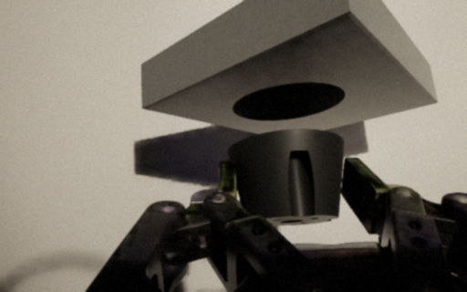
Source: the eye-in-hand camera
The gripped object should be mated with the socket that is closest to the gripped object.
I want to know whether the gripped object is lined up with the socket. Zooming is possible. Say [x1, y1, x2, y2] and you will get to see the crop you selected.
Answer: [170, 60, 380, 270]
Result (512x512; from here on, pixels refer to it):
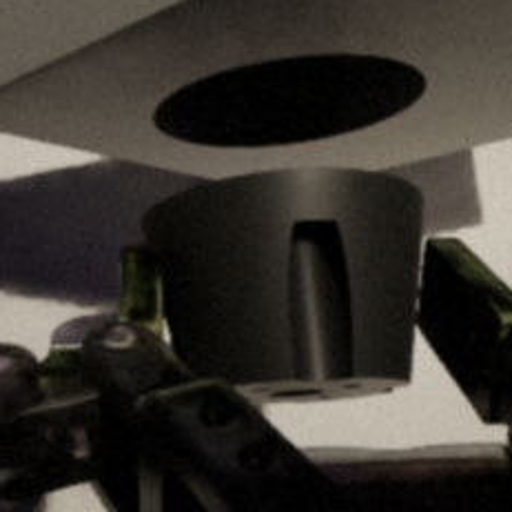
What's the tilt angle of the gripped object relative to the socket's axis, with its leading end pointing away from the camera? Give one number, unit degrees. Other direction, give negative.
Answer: 7.6
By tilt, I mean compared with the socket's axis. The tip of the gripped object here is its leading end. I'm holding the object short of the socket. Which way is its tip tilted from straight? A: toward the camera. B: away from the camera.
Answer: B
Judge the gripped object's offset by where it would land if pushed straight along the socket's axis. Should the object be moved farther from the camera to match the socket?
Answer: Yes
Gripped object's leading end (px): [279, 221]
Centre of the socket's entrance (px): [286, 108]
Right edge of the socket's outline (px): [424, 89]
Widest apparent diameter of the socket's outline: 274 px
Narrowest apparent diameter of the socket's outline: 86 px
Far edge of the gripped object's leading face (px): [284, 257]
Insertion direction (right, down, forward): [-0.08, -0.98, 0.21]
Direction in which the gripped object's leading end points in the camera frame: [-0.05, -0.94, 0.33]
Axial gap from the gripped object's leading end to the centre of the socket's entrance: 29 mm
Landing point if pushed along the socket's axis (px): [265, 99]
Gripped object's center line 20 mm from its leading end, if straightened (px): [289, 310]
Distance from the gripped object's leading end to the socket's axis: 10 mm
